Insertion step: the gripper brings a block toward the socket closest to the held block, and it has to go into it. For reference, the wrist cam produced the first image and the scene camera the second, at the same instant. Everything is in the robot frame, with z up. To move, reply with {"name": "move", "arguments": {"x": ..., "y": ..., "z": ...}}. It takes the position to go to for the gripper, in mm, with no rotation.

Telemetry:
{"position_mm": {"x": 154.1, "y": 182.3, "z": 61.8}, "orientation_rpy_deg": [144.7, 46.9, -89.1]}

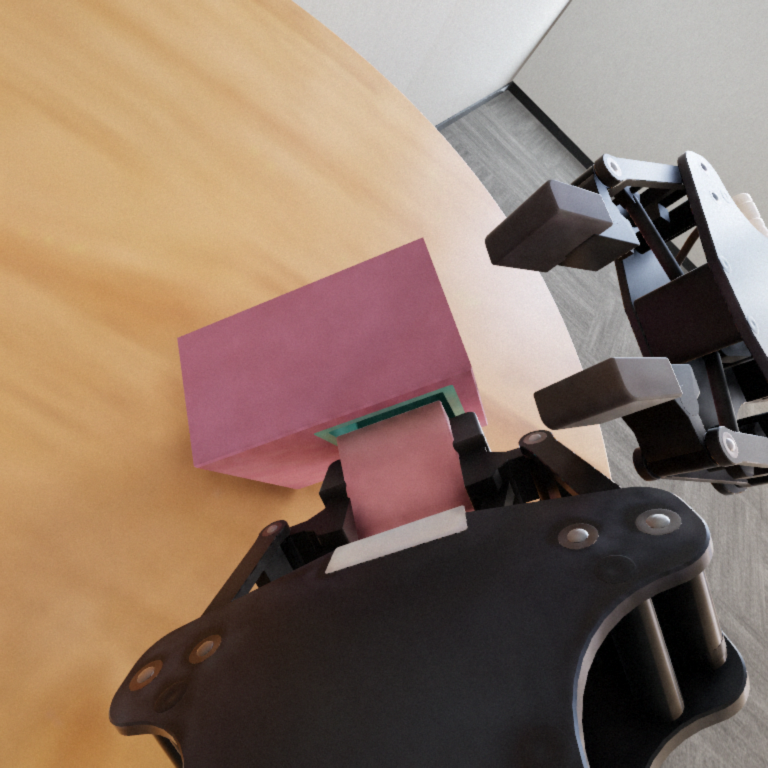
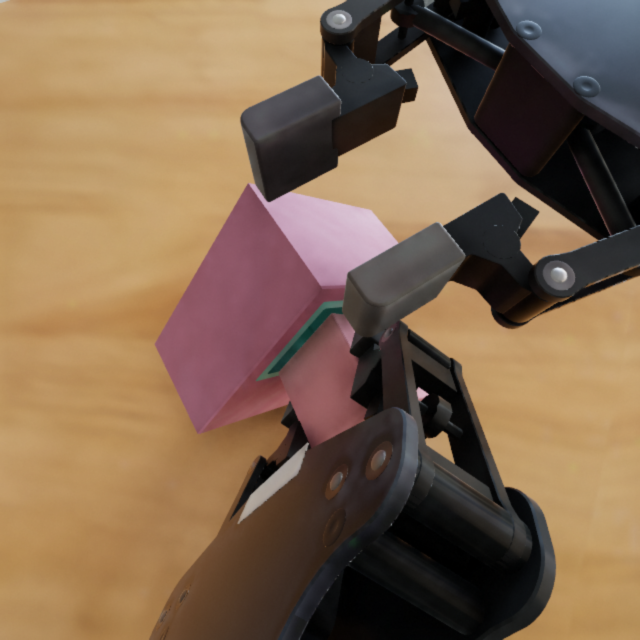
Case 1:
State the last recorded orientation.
[144.7, 46.9, -89.1]
